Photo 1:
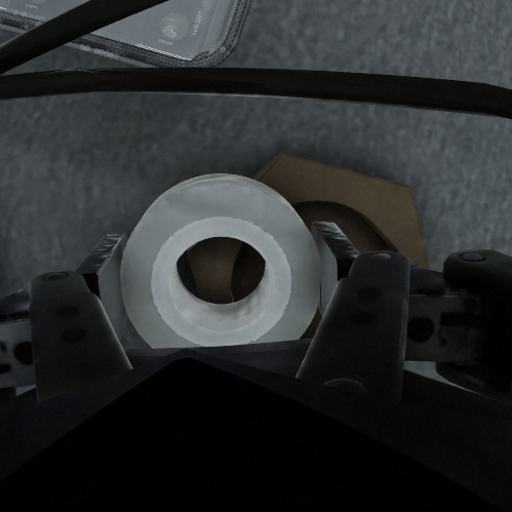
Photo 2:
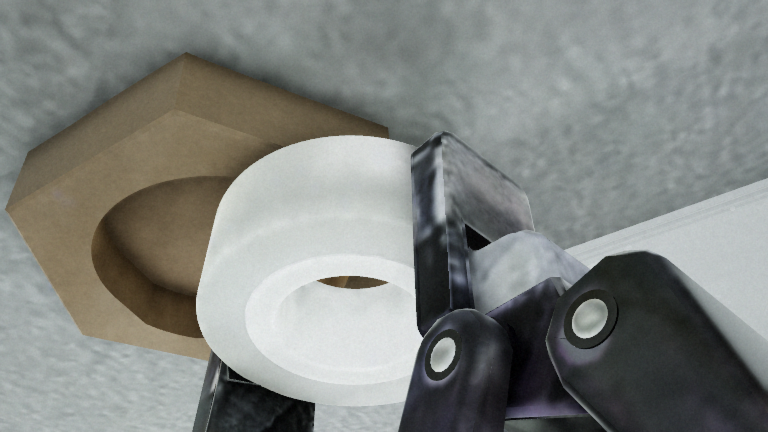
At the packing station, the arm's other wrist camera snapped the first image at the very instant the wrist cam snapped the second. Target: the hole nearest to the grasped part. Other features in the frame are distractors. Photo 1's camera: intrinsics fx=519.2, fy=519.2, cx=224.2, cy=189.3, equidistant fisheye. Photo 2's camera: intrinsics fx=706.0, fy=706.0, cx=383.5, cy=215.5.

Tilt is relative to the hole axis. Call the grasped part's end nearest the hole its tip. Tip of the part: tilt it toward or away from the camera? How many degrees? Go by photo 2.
Toward, 3°
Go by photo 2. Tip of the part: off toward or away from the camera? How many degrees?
Away, 3°
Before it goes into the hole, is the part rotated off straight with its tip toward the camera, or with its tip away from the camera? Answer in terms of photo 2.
It's rotated with its tip away from the camera.
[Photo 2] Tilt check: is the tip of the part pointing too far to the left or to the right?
right
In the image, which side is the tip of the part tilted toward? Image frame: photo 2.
Right
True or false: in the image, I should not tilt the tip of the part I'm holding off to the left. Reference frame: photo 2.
False
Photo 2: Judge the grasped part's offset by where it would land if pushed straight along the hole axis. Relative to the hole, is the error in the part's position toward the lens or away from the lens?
Toward the lens
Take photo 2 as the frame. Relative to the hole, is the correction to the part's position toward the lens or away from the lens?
Away from the lens
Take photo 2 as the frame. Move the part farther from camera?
Yes
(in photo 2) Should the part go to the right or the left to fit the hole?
It should go to the left.
